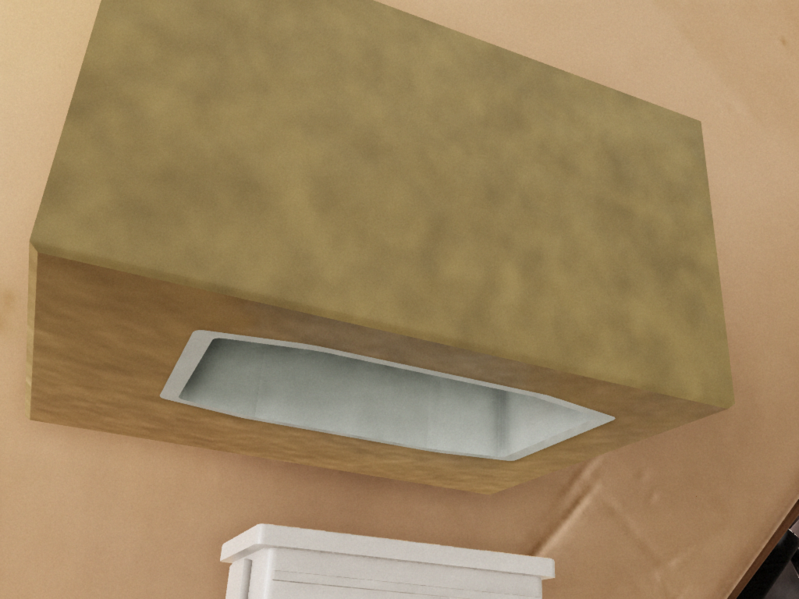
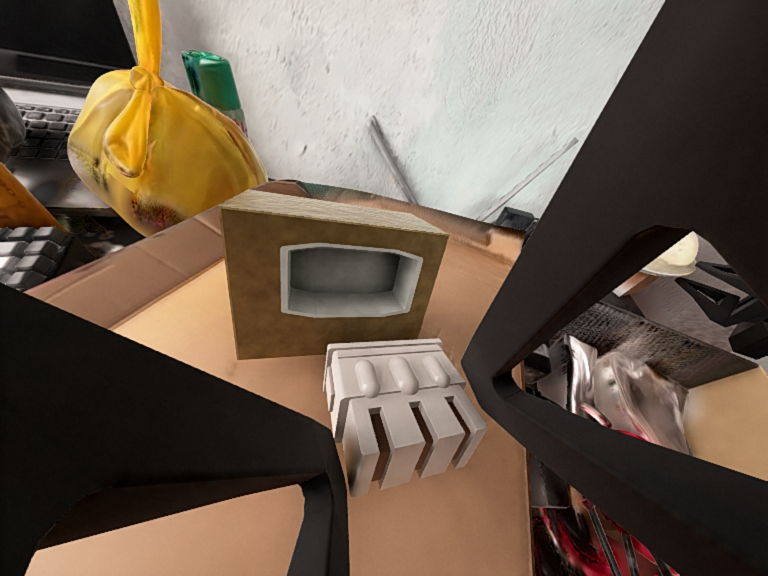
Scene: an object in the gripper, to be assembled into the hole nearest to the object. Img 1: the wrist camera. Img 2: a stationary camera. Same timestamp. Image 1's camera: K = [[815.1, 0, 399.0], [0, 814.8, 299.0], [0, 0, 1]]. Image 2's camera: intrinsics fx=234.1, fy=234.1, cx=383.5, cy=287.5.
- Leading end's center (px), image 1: (387, 551)
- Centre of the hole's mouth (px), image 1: (383, 407)
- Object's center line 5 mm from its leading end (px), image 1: (385, 588)
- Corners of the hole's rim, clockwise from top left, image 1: (218, 329), (608, 412), (496, 460), (174, 403)
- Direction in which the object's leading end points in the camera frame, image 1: [0.05, -0.90, 0.43]
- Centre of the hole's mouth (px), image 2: (354, 284)
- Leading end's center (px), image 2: (383, 362)
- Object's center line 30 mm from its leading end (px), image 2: (415, 443)
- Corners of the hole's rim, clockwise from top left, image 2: (287, 243), (419, 254), (404, 314), (287, 315)
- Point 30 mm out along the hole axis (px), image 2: (376, 340)
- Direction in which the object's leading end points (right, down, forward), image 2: [-0.29, -0.47, 0.83]
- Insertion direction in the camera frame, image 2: [-0.28, -0.47, 0.84]
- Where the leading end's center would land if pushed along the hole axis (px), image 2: (375, 341)
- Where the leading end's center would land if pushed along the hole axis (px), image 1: (392, 469)
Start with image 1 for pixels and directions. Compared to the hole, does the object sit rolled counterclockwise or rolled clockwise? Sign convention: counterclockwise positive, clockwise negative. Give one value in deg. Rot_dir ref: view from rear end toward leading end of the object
-1
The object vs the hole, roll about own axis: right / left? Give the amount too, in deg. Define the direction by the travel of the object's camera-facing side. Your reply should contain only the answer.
Right, 1°
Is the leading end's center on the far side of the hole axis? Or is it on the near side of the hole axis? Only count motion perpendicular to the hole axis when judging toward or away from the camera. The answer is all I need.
Far side
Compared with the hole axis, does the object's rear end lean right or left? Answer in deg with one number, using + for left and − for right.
-1
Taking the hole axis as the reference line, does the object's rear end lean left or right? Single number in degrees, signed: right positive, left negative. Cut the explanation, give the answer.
1
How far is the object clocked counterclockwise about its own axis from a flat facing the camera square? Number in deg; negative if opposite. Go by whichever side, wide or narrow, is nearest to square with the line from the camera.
-22
